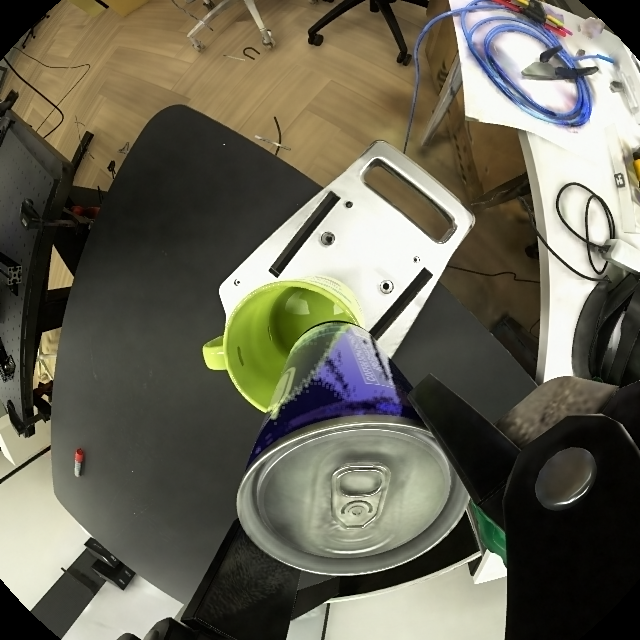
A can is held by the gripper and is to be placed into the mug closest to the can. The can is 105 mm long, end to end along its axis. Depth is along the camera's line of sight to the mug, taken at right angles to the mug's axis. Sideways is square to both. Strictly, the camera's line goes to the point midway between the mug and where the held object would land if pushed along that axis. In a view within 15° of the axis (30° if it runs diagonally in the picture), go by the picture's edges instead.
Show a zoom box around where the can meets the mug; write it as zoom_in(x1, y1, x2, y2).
zoom_in(180, 170, 550, 540)
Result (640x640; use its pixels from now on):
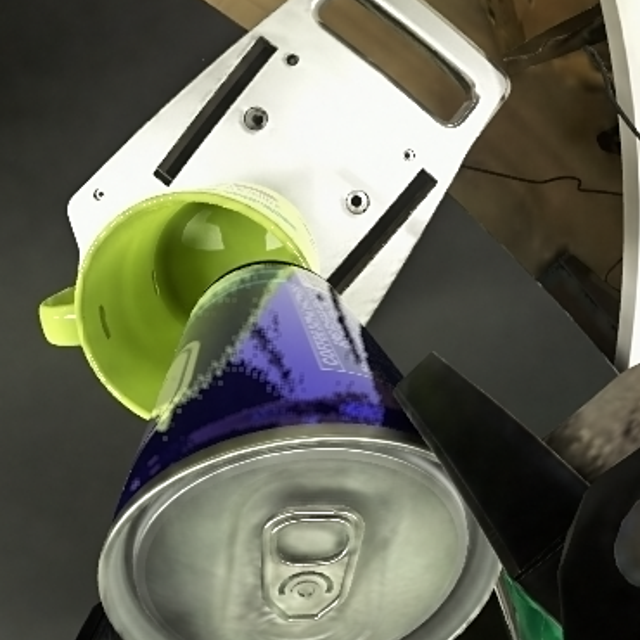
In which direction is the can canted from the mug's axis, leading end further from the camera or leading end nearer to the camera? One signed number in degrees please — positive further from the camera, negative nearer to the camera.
5
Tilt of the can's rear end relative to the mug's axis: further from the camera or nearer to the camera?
nearer
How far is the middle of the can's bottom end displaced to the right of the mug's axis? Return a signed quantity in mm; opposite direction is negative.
25
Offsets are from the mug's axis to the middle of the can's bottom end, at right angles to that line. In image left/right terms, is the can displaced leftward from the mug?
No
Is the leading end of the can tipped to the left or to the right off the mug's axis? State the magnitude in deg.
6 degrees left
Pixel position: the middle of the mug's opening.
[190, 323]
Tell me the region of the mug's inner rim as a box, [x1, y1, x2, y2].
[80, 202, 313, 428]
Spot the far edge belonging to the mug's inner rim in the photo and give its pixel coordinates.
[148, 415]
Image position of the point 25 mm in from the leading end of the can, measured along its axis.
[274, 371]
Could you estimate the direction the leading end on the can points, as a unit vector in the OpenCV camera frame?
[0.00, -0.16, 0.99]
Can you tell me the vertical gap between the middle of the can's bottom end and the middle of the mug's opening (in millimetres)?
4
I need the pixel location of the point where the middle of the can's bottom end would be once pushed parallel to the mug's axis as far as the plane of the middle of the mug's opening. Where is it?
[270, 337]
